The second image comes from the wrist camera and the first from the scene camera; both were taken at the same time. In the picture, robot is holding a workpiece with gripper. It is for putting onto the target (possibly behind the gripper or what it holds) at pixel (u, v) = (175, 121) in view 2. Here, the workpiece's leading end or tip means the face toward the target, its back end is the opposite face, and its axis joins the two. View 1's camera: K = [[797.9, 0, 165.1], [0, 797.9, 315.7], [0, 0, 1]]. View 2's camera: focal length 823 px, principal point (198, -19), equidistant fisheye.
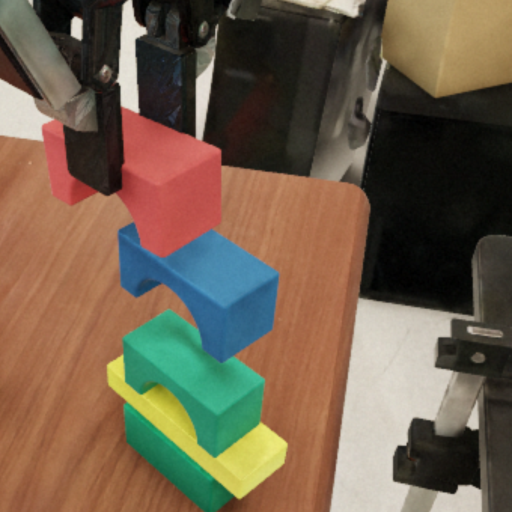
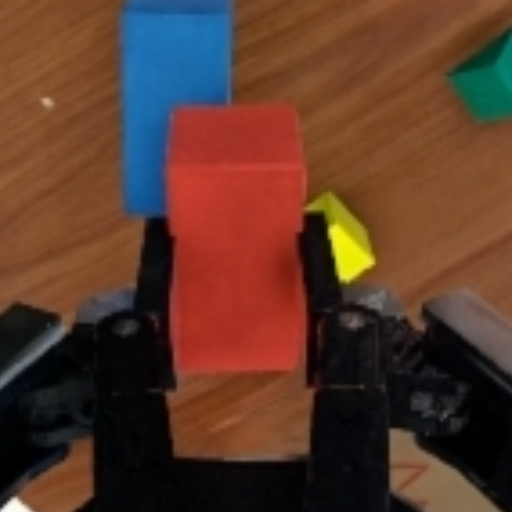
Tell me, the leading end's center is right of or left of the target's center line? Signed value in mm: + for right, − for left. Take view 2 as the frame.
+17
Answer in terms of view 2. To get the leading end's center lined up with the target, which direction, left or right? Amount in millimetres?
Left, 17 mm
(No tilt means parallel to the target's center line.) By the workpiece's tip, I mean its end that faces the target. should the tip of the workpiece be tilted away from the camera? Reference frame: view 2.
yes
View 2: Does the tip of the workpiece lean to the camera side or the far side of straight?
It leans to the camera side, by 3°.
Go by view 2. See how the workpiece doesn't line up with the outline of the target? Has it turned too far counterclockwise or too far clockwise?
counterclockwise
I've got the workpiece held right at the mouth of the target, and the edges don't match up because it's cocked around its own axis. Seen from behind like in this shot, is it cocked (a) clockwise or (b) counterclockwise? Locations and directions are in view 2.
b
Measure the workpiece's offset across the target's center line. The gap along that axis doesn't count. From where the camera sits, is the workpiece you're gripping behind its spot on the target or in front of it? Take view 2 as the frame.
Behind
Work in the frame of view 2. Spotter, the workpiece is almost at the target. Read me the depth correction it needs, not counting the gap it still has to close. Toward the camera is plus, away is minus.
+16 mm
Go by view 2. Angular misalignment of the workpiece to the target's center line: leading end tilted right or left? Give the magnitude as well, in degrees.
0°
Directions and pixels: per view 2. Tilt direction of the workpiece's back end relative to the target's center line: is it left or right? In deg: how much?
0°
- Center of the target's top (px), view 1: (196, 249)
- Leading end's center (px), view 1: (134, 209)
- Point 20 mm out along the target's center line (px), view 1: (197, 205)
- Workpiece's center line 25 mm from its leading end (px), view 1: (129, 147)
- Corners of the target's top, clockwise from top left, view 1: (115, 229), (170, 200), (282, 271), (225, 307)
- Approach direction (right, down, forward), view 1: [0.00, 0.73, 0.68]
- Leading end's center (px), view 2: (234, 208)
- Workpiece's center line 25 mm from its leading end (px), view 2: (236, 268)
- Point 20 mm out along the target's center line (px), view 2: (170, 155)
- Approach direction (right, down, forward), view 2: [0.03, -0.26, 0.97]
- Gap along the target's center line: 18 mm
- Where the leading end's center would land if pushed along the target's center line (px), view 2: (234, 175)
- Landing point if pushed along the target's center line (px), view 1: (135, 248)
